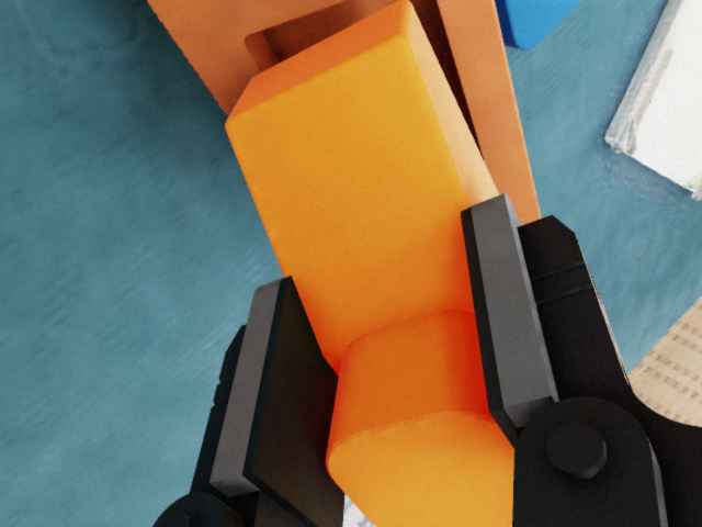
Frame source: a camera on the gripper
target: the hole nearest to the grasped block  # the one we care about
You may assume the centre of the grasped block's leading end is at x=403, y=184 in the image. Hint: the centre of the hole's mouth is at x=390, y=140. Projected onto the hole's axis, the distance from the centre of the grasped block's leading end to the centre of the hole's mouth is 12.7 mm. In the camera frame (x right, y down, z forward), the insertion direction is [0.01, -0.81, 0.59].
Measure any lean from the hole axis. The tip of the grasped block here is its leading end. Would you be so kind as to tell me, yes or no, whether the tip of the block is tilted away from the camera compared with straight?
Yes

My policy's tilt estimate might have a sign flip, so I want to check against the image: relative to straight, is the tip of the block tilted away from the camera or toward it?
The tip is tilted away from the camera.

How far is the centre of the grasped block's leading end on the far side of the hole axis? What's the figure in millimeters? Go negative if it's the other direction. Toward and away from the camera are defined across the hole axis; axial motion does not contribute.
-0.1

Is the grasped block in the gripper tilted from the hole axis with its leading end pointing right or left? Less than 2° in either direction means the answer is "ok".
Right

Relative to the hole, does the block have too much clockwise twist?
No.

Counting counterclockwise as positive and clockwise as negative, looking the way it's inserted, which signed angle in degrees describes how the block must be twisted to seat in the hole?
-8°

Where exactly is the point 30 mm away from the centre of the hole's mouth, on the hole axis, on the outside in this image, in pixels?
x=394, y=255

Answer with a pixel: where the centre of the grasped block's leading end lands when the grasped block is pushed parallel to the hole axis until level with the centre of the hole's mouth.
x=400, y=139
